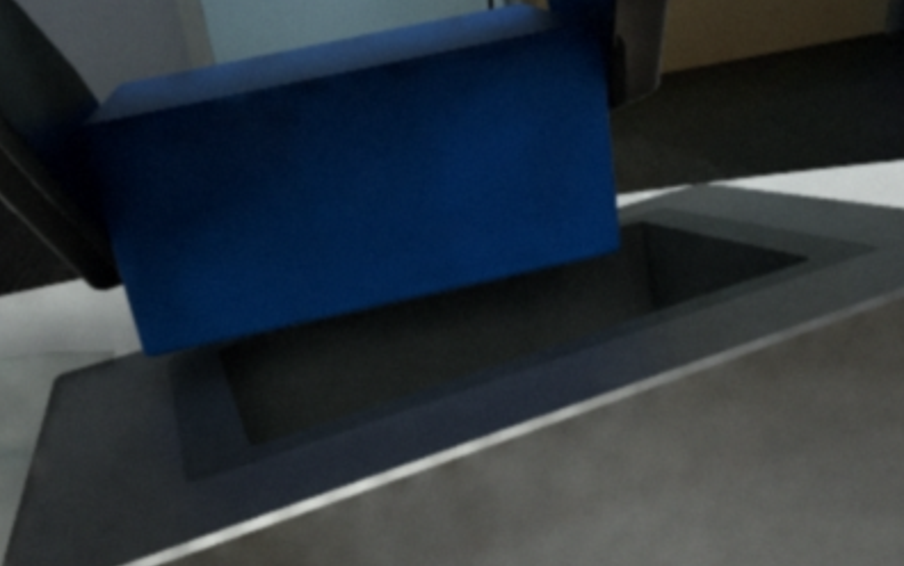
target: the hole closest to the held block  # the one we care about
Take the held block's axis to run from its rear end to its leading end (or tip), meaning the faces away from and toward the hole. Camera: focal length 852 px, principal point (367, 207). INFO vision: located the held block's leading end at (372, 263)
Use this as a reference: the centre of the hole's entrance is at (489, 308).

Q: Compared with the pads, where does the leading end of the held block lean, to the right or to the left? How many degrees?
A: 9 deg left
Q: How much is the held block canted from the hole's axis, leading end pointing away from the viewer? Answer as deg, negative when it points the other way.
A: 9
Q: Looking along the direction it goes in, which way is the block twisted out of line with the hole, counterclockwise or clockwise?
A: It's twisted 10° clockwise out of line.
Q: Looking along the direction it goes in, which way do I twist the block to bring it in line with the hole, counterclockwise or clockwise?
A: Twist it 10° counterclockwise.
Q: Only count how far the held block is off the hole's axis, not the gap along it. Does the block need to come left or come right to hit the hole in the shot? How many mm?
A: Right, 13.3 mm
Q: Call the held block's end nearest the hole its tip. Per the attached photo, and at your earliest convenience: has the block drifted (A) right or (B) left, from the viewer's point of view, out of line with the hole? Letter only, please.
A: B
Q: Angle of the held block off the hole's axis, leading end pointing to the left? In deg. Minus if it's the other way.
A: 3
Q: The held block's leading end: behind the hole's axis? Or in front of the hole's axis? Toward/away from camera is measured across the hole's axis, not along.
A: behind
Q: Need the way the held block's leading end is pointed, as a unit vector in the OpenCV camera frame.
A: [0.18, 0.93, 0.32]
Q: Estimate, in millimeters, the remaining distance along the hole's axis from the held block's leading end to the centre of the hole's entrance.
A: 4.9 mm
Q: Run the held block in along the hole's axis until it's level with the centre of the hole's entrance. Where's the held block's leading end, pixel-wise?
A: (380, 297)
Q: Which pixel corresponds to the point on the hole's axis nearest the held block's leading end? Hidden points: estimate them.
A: (481, 268)
